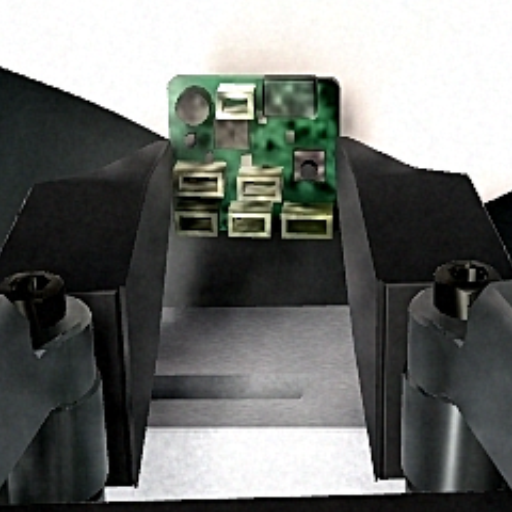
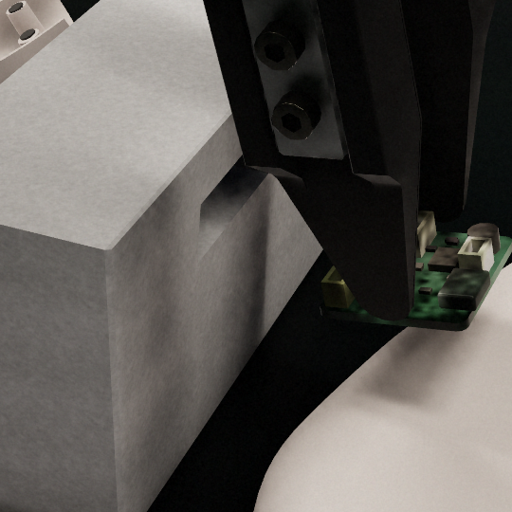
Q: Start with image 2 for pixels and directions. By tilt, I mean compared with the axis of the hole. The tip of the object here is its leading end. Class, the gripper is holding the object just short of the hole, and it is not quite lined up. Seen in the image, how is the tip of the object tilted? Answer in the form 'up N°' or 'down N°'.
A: down 8°

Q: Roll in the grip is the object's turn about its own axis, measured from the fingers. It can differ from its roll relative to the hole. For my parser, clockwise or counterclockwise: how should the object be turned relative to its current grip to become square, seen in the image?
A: counterclockwise

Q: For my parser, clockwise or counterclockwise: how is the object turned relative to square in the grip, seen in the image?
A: clockwise

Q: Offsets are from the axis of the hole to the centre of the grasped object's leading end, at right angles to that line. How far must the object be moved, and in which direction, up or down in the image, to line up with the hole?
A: 6 mm up

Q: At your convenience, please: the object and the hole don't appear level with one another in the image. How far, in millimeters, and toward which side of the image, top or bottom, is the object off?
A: Toward the bottom, 6 mm

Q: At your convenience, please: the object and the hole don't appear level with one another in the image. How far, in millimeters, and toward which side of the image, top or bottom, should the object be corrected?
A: Toward the top, 6 mm

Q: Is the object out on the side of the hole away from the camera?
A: No

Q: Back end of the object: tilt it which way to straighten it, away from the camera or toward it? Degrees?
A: Away from the camera, 9°

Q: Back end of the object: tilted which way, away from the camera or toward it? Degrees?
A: Toward the camera, 9°
